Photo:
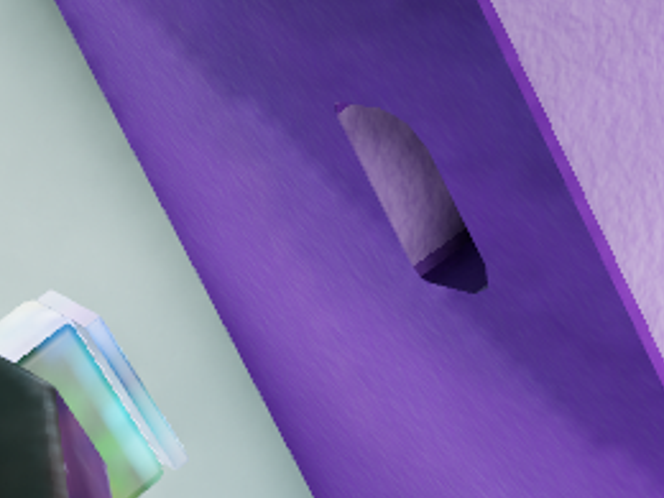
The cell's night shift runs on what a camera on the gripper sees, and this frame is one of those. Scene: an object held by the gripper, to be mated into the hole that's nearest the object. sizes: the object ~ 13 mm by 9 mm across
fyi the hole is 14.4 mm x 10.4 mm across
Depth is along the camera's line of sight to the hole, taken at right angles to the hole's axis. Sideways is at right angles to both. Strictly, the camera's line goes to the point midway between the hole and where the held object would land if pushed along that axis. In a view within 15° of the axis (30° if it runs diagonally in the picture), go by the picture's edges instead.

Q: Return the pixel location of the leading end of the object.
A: (120, 372)

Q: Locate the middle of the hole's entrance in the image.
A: (415, 199)

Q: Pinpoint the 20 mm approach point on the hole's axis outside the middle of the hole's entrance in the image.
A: (180, 368)

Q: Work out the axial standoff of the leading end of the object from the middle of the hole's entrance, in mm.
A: 23.6 mm

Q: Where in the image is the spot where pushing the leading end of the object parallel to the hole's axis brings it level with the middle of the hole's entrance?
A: (401, 172)

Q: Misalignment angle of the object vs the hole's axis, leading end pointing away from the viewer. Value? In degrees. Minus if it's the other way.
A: -5

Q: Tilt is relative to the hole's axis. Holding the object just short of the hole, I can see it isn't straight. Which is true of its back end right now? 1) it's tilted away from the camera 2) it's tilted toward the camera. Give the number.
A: 1

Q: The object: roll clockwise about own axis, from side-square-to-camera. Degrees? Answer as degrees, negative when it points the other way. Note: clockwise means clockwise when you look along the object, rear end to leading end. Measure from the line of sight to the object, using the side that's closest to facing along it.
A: +25

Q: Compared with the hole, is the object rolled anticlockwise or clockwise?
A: Clockwise

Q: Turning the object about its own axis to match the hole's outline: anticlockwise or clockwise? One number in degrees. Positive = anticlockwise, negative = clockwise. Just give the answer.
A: +3

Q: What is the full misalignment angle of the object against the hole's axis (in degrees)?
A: 6°
